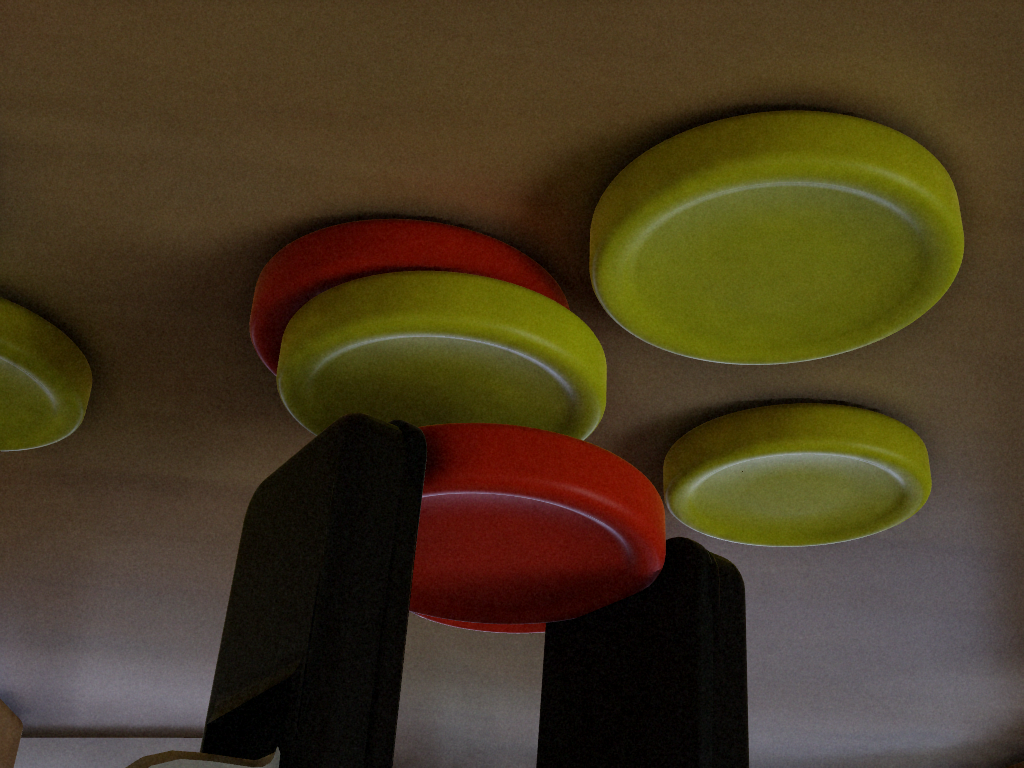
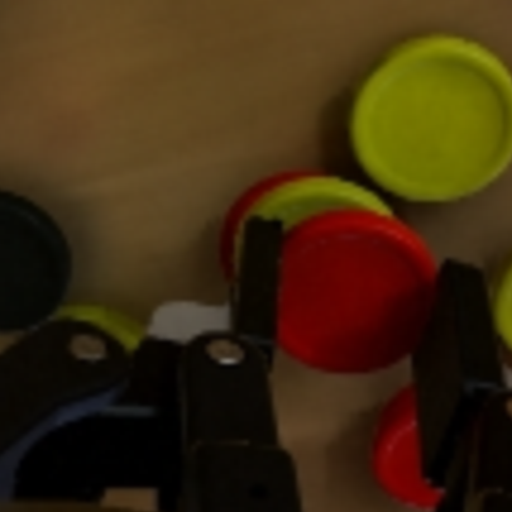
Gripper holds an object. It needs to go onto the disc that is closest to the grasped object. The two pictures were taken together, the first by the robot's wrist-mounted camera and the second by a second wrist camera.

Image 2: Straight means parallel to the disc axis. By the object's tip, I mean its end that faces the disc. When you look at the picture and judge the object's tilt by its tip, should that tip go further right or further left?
The tip should go further left.
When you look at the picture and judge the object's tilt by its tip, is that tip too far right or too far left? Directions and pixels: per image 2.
The tip is too far right.
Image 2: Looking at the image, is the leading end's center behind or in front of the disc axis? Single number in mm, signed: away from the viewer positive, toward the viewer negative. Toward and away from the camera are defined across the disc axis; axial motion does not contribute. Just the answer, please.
-2
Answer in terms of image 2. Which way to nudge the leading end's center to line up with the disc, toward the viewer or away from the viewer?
away
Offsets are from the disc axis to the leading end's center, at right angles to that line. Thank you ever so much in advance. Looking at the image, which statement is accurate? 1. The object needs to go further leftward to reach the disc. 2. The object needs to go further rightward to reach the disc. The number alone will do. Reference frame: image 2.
1
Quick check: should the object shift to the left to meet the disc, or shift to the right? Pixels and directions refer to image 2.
It should shift to the left.
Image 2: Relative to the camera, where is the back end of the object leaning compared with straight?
Toward the camera
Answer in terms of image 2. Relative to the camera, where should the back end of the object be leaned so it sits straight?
Away from the camera
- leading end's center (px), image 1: x=491, y=505
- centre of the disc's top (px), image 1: x=441, y=408
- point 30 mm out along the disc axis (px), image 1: x=414, y=722
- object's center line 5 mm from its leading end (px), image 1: x=488, y=555
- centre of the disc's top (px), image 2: x=319, y=265
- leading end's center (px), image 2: x=348, y=285
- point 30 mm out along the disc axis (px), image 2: x=323, y=365
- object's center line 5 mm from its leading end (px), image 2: x=349, y=300
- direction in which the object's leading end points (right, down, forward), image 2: [-0.06, -0.37, 0.93]
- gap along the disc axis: 10 mm
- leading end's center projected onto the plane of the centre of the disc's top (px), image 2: x=346, y=255
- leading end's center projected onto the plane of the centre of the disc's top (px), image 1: x=497, y=410
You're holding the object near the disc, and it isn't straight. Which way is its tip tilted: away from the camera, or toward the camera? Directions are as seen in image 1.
away
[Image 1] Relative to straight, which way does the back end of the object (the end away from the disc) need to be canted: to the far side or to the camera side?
Far side
